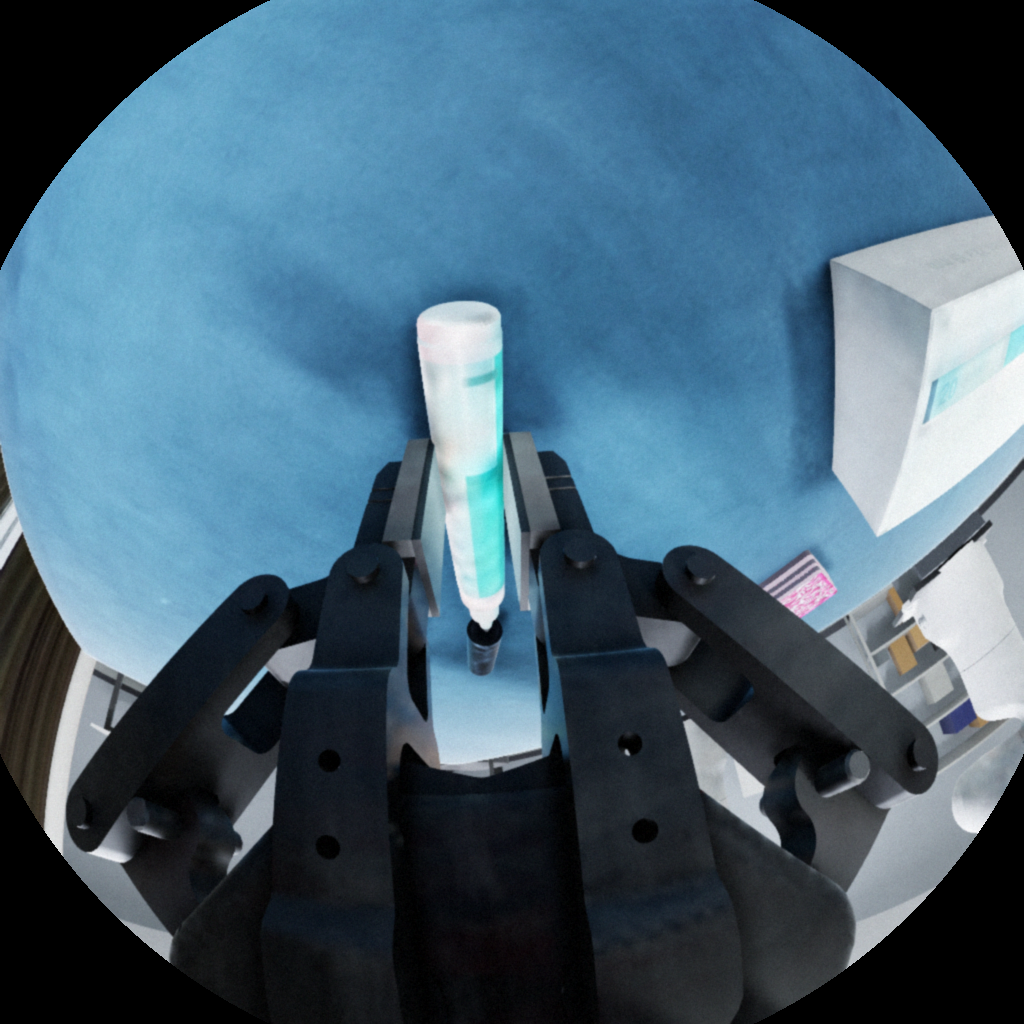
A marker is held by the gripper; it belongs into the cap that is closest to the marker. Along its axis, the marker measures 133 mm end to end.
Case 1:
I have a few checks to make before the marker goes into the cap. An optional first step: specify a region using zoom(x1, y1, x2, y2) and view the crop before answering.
zoom(430, 560, 530, 660)
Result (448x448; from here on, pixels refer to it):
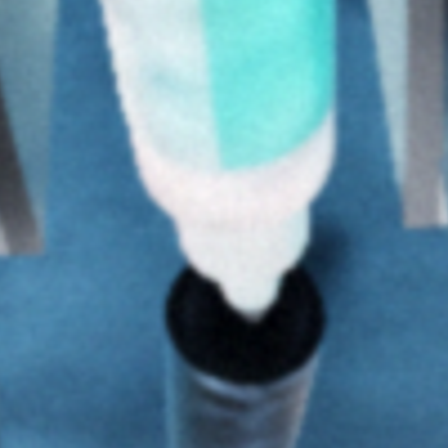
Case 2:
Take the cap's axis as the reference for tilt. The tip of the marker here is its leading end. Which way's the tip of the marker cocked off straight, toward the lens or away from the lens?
Away
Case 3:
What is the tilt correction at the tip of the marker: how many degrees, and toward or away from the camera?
2° toward the camera
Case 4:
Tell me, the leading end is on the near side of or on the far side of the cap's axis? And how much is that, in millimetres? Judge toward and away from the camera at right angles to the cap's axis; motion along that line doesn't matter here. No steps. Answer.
2 mm to the near side
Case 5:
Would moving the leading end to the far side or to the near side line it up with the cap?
Far side
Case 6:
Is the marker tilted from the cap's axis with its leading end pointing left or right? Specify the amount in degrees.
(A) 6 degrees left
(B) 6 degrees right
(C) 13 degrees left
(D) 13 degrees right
B
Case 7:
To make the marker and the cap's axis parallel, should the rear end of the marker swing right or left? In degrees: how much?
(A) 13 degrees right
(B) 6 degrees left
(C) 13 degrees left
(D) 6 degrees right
D
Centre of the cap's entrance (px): (245,313)
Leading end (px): (253,312)
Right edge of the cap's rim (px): (307,320)
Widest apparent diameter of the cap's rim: 123 px
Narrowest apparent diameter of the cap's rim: 107 px
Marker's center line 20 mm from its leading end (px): (242,216)
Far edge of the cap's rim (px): (252,260)
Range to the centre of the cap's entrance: 17.8 cm
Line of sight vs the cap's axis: 27 degrees
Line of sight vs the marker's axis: 25 degrees
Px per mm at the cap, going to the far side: 8.7
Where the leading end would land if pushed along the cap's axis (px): (251,333)
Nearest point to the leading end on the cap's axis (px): (248,292)
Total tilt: 6 degrees
